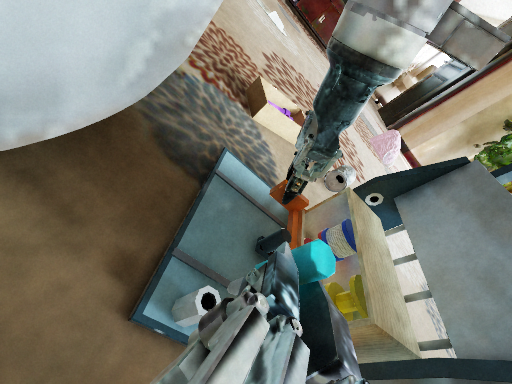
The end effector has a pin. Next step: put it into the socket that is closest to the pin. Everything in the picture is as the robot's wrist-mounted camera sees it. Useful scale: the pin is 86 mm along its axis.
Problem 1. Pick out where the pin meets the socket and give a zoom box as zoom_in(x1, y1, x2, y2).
zoom_in(180, 260, 280, 360)
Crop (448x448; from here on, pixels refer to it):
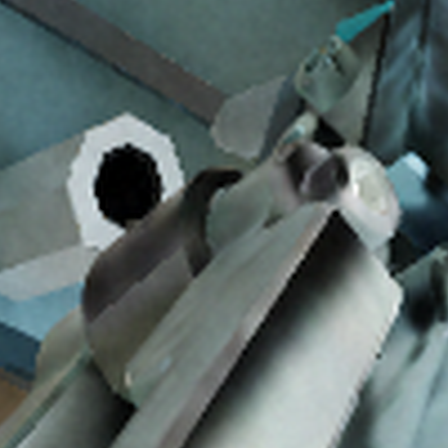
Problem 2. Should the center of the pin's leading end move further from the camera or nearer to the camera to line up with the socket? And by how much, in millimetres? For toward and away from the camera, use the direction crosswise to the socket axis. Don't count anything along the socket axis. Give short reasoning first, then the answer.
Leading end at (225, 131), socket at (129, 186)
Gap along the axis ≈ 24.2 mm
Pushed straight in, it lands at (139, 166)
Its miss has a component of 15.4 px further from the camera
Scale that way ≈ 5.1 px/mm
Offset = 15.4 / 5.1 = 3.0 mm
Final answer: Nearer, 3.0 mm
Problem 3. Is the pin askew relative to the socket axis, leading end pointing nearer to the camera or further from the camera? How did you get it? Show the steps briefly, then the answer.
If it were straight, the pin would be seen about 40° from end-on
It's seen about 31° from end-on
Its back end leans 40 - 31 = 9° nearer to the camera, so its leading end points further from the camera
Final answer: Further
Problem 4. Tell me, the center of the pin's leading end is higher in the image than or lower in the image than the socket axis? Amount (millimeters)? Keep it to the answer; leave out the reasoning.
Higher, 2.3 mm
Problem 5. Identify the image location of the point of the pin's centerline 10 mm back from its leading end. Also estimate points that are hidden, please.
(258, 120)
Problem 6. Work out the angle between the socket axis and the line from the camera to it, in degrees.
35 degrees
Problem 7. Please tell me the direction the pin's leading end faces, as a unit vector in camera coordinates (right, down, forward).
[-0.57, 0.45, 0.68]
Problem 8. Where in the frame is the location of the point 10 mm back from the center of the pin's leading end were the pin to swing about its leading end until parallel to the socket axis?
(265, 115)
